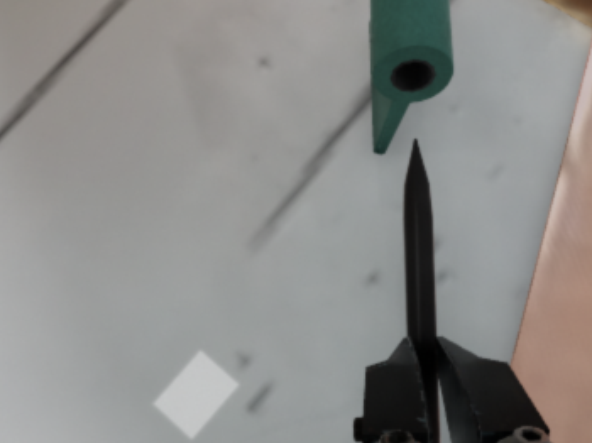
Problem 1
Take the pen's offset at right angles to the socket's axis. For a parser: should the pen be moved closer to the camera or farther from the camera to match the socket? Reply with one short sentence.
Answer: It should be moved farther from the camera.
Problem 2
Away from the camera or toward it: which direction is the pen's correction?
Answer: Away from the camera.
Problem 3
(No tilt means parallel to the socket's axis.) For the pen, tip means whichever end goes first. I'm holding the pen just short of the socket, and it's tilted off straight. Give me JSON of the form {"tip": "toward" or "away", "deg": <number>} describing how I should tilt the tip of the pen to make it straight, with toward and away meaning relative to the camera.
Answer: {"tip": "away", "deg": 8.6}
